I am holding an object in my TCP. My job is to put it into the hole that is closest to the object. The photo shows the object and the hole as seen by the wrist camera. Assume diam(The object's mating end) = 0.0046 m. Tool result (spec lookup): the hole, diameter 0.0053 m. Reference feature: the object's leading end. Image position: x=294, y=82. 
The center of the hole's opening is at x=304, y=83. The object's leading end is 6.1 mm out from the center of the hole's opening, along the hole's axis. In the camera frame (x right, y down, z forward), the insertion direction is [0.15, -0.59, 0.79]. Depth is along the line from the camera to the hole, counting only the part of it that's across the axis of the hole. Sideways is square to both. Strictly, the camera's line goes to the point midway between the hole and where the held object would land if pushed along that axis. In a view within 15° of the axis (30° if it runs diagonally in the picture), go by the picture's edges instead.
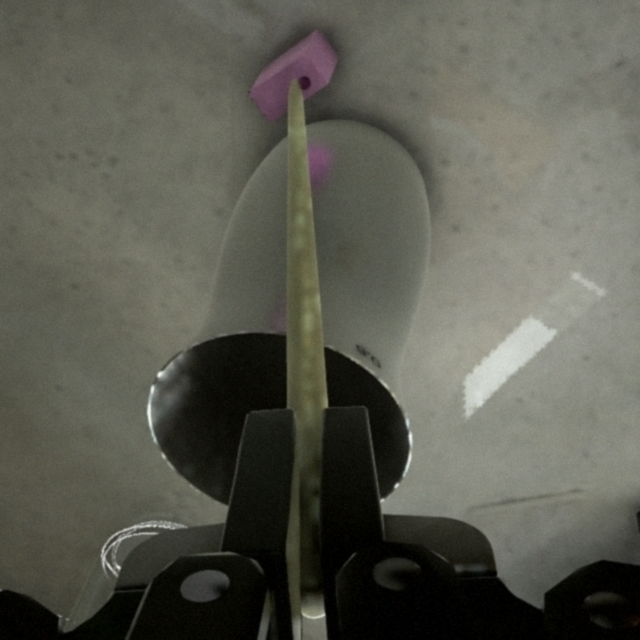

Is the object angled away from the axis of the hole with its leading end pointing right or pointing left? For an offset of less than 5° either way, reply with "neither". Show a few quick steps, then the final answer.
Leading end at x=294, y=82
50 mm back along its center line: x=296, y=129
If it were straight, that would be at x=268, y=133
The difference has a component of 23.7 px right
At about 3.09 px/mm, that's 23.7 / 3.09 = 7.7 mm
Its tail end leans asin(7.7 / 50) = 9° that way, so its leading end points left
Answer: Left
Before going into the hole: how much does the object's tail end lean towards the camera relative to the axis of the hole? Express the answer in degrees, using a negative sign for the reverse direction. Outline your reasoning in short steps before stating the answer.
Leading end at x=294, y=82
50 mm back along its center line: x=296, y=129
If it were straight, that would be at x=268, y=133
The difference has a component of 15.6 px towards the camera
At about 2.83 px/mm, that's 15.6 / 2.83 = 5.5 mm
Its tail end leans asin(5.5 / 50) = 6° that way, so its leading end points away from the camera
Answer: 6
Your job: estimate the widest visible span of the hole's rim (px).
14
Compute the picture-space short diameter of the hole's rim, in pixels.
13
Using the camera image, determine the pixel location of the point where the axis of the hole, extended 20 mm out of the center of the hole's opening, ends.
x=295, y=101
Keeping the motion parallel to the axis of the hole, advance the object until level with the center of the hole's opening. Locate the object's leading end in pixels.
x=297, y=76
